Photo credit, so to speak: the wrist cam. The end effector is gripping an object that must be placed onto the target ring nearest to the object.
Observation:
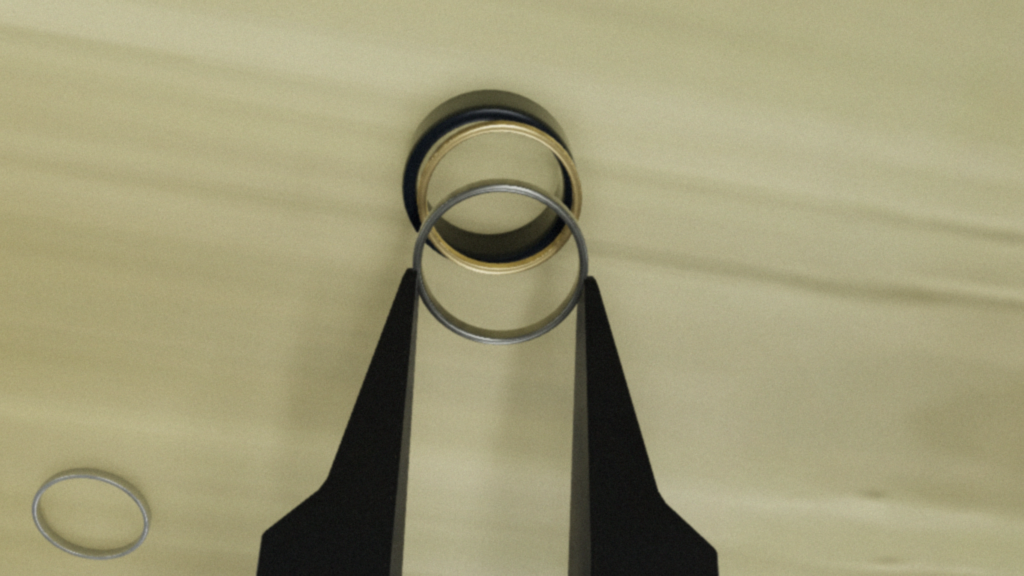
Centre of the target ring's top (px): [500, 203]
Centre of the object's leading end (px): [500, 260]
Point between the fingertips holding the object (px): [499, 267]
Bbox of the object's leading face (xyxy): [413, 177, 586, 336]
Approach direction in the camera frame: [-0.03, -0.49, 0.87]
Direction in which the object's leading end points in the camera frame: [-0.01, -0.42, 0.91]
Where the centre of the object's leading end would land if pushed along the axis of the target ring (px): [498, 222]

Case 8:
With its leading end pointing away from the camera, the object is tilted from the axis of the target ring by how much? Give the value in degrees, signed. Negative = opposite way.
4.6

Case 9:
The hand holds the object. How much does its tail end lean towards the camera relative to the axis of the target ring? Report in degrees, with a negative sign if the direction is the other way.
4.6

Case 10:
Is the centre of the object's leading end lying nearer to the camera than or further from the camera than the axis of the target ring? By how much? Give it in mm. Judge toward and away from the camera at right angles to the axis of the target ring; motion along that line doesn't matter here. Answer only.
2.8 mm further

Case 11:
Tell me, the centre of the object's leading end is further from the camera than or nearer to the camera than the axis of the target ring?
Further

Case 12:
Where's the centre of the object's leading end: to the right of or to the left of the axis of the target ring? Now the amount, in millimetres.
0.3 mm left
